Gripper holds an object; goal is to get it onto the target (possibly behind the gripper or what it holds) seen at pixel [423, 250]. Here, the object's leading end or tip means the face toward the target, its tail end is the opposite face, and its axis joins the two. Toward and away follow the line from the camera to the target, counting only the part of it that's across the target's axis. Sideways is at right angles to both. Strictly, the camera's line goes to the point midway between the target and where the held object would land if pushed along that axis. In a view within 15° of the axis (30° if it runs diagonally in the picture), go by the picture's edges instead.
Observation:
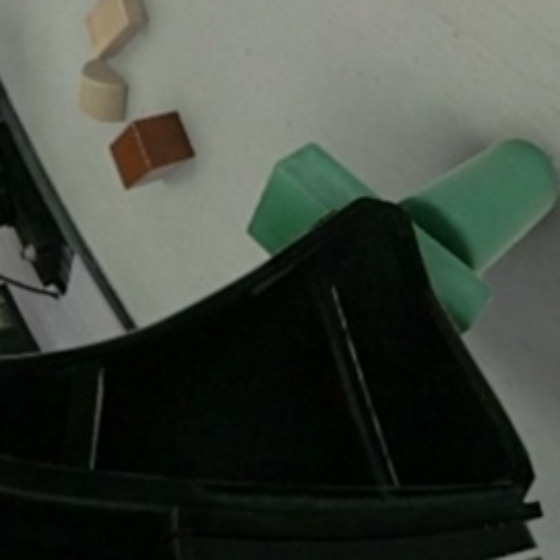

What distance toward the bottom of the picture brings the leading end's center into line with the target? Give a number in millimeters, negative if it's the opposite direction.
7.5
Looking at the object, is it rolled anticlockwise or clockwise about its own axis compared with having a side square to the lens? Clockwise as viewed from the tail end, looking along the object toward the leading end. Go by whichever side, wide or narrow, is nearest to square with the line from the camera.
anticlockwise
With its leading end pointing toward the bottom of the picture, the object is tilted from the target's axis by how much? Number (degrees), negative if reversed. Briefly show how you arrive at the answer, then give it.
Leading end at (379, 246)
10 mm back along its center line: (358, 266)
If it were straight, that would be at (355, 261)
The difference has a component of 5.7 px toward the bottom of the picture
At about 3.91 px/mm, that's 5.7 / 3.91 = 1.5 mm
Its tail end leans asin(1.5 / 10) = 9° that way, so its leading end points toward the top of the picture
Answer: -9
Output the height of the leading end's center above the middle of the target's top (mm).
9.5
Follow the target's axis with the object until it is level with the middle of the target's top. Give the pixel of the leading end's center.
(400, 233)
